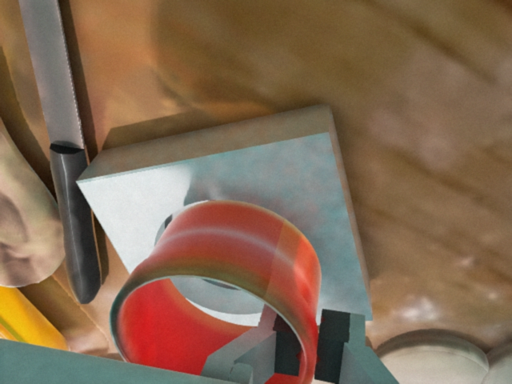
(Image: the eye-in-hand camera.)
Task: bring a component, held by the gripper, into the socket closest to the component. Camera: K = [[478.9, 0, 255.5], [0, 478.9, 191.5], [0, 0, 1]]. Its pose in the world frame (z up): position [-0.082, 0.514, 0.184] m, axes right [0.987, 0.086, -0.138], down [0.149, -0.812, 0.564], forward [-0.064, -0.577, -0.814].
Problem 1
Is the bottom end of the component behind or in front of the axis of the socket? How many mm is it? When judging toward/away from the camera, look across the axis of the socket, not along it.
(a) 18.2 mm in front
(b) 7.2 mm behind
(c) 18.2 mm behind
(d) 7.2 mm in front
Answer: a
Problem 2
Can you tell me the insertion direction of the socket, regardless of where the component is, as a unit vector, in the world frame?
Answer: [0.00, 0.00, -1.00]
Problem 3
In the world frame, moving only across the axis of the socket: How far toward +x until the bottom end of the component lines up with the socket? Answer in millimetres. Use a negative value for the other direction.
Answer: -6.9
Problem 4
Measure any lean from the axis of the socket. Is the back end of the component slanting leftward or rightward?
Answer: It slants leftward.
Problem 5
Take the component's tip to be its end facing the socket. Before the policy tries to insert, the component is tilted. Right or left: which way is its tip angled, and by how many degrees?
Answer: Right, 5 degrees
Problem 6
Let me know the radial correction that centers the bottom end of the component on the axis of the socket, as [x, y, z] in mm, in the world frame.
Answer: [-6.9, -17.5, 0.0]
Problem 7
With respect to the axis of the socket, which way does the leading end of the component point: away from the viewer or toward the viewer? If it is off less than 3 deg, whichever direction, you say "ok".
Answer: ok
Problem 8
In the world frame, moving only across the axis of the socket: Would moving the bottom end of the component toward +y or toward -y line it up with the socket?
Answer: -y
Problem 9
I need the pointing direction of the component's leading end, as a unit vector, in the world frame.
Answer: [0.08, -0.03, -1.00]
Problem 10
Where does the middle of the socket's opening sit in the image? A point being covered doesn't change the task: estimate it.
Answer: (228, 262)
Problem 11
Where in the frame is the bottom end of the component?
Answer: (238, 269)
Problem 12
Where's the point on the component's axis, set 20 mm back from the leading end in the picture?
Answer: (225, 305)
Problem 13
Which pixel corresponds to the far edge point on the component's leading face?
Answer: (224, 322)
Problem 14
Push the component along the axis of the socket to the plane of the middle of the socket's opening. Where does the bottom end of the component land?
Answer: (246, 235)
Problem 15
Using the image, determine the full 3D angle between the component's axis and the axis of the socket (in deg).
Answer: 5
